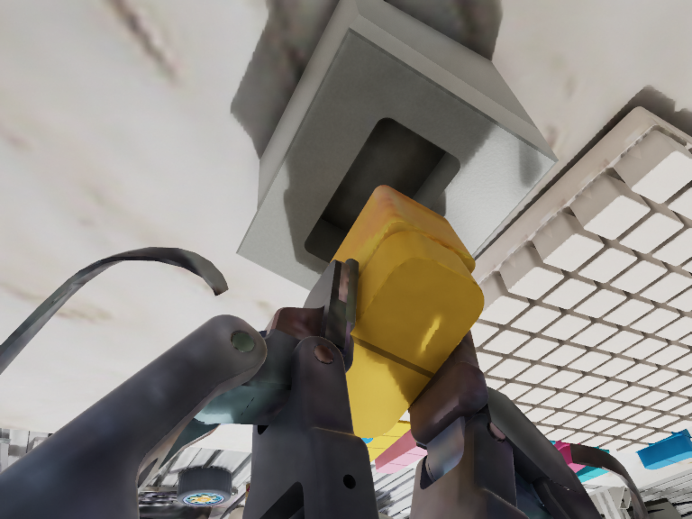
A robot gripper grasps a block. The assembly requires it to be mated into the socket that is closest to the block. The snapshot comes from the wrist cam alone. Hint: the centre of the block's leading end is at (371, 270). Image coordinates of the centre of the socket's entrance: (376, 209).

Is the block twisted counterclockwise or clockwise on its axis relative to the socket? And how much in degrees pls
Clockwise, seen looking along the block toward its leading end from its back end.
1° clockwise

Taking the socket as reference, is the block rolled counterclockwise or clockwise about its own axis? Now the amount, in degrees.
1° clockwise

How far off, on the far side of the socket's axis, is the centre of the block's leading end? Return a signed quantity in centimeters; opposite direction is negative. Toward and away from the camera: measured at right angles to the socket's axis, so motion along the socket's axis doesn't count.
2.0

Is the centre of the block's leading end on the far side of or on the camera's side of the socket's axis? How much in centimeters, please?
2.0 cm to the far side

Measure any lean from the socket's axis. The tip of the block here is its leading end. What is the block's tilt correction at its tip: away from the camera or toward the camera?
The tip needs 11° toward the camera.

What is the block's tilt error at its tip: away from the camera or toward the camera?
The tip is off by 11° away from the camera.

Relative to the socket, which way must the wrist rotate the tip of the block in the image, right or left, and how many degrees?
Right, 9 degrees
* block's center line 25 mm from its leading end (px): (379, 302)
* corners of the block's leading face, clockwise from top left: (379, 180), (452, 222), (365, 347), (296, 316)
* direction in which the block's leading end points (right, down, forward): [-0.05, -0.40, 0.91]
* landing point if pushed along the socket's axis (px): (374, 253)
